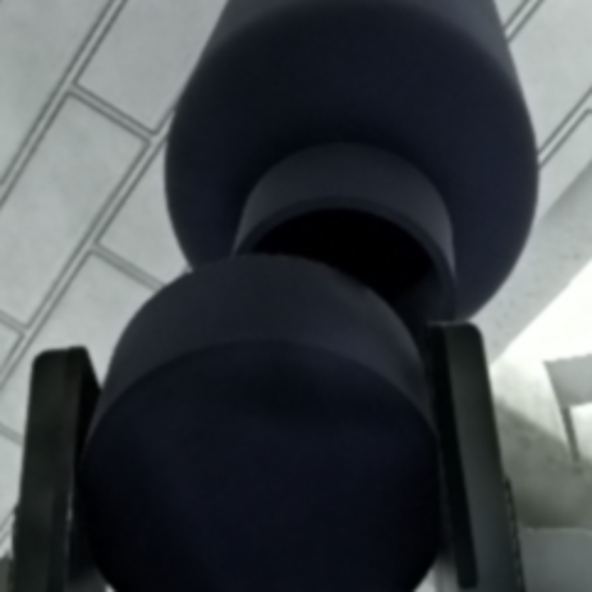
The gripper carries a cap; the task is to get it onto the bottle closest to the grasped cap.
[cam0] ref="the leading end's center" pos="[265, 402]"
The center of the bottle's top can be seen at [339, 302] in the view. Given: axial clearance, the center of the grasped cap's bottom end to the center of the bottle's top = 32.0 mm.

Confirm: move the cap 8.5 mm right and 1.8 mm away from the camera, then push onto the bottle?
No. Tilt the cap's rear end 4.5° left and 7.6° away from the camera, pivoting on its leading end. Then make that move, and slide it straight on.
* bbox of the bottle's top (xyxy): [224, 196, 455, 397]
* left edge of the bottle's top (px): [223, 286]
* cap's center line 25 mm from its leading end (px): [263, 504]
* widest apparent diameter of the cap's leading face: 319 px
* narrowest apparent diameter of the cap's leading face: 282 px
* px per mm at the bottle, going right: 6.4
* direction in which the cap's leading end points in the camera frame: [0.06, -0.42, 0.91]
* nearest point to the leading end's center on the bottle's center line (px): [327, 422]
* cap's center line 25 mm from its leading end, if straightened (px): [243, 525]
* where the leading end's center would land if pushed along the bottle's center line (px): [287, 284]
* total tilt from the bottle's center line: 8.9°
